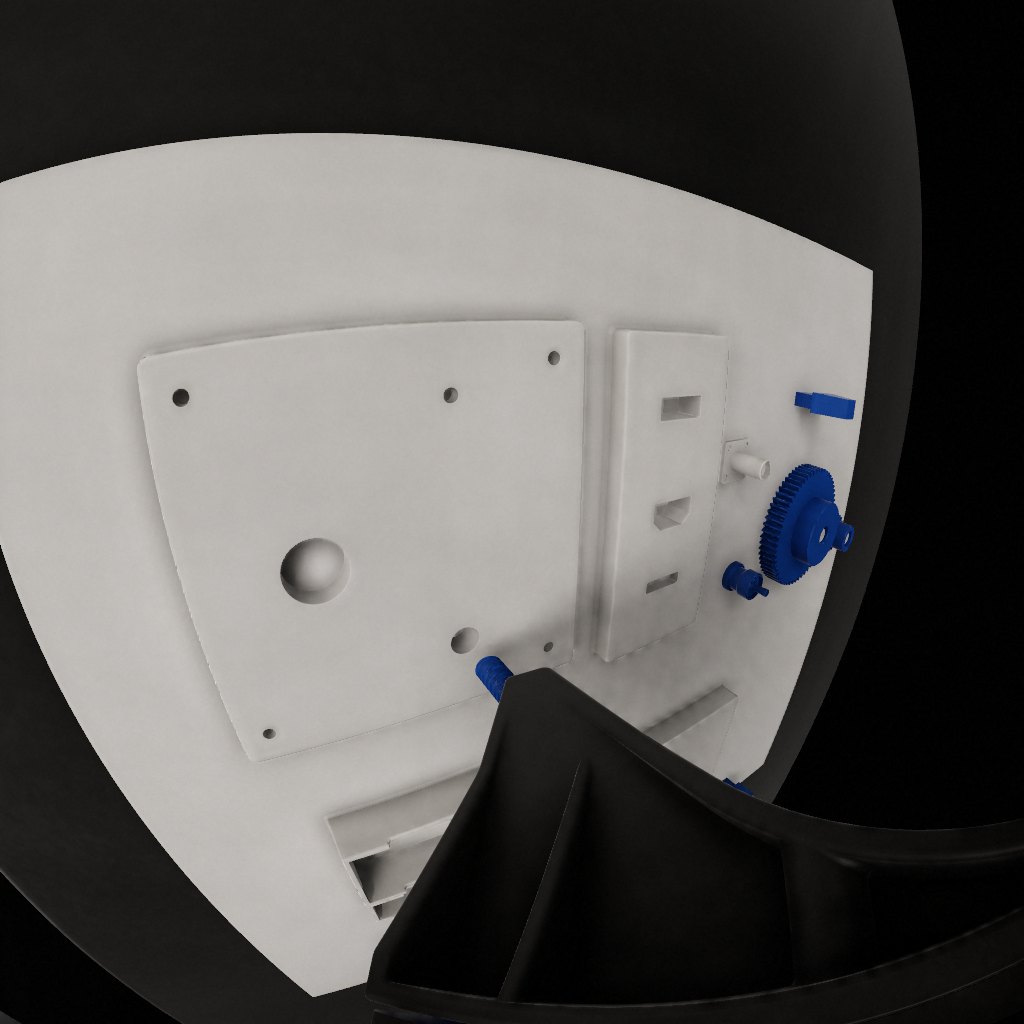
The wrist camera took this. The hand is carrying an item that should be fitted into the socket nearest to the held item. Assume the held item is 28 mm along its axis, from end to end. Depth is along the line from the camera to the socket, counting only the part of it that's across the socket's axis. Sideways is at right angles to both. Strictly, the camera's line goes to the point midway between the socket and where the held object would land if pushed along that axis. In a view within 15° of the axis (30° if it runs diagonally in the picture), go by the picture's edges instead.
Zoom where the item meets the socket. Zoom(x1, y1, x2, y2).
zoom(420, 600, 520, 700)
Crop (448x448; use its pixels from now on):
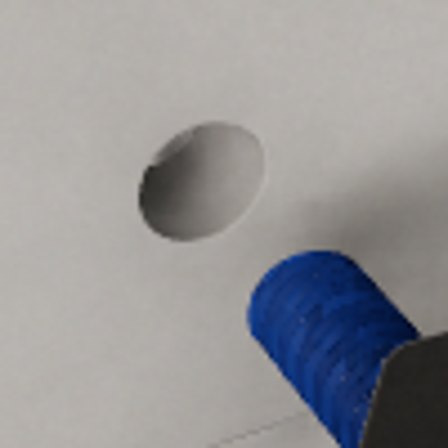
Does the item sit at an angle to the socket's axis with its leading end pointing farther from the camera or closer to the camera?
farther
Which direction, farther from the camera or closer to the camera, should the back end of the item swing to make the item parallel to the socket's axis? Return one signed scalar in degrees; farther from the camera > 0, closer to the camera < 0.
7
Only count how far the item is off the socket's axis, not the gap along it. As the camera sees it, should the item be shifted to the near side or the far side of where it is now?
the near side
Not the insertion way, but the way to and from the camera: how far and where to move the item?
5 mm closer to the camera
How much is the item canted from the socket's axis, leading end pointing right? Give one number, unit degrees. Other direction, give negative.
0
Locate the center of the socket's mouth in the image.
[204, 183]
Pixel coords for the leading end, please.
[305, 300]
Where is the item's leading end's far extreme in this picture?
[337, 338]
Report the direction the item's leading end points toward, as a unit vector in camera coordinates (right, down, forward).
[-0.43, -0.22, 0.87]
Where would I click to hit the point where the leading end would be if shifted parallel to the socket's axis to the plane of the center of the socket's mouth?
[244, 228]
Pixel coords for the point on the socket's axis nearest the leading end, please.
[265, 256]
